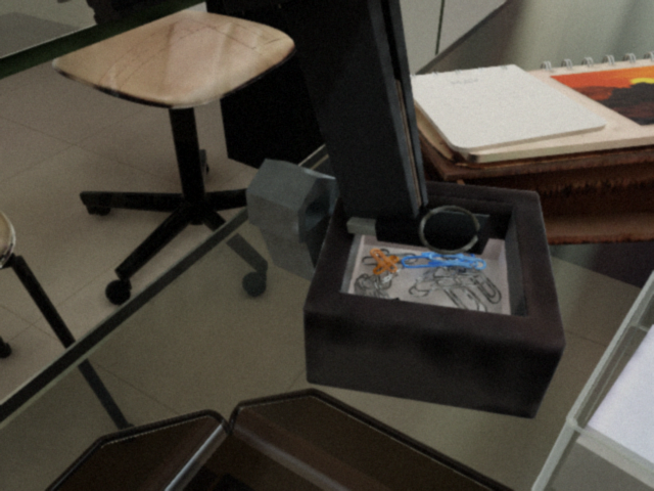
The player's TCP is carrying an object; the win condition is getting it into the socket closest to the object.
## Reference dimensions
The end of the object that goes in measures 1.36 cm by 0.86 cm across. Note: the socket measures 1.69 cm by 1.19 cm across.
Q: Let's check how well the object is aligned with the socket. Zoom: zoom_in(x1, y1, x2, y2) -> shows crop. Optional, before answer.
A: zoom_in(280, 90, 560, 370)
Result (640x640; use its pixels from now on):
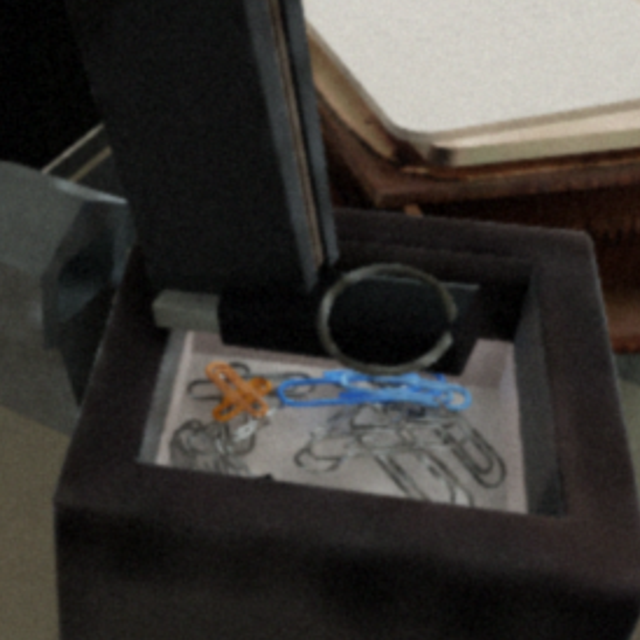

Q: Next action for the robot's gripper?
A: Tilt the object's tail end 12 deg toward the bottom of the picture and 3 deg to the far side, pivoting on its leading end. Shift the object 1.6 mm toward the bottom of the picture and 4.1 mm to the far side. Then slide it straight in.

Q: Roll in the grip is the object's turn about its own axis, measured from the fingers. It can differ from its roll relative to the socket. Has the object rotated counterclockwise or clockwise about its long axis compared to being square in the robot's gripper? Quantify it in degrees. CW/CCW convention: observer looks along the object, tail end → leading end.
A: 1 deg clockwise

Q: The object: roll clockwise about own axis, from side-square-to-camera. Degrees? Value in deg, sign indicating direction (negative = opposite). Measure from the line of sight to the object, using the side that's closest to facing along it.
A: -34

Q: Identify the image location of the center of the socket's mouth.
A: x=86, y=275

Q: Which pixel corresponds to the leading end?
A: x=170, y=295

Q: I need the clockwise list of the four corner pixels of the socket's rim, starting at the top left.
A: x=56, y=270, x=113, y=221, x=113, y=279, x=58, y=329

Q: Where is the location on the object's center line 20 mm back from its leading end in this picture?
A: x=289, y=309

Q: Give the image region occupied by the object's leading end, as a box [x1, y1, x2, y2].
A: [151, 264, 187, 328]

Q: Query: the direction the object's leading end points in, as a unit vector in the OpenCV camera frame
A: [-0.87, -0.13, 0.47]

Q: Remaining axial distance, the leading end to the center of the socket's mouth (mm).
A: 17.4 mm

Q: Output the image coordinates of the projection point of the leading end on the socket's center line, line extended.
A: x=176, y=308

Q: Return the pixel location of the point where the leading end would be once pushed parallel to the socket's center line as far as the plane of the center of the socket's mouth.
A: x=79, y=261
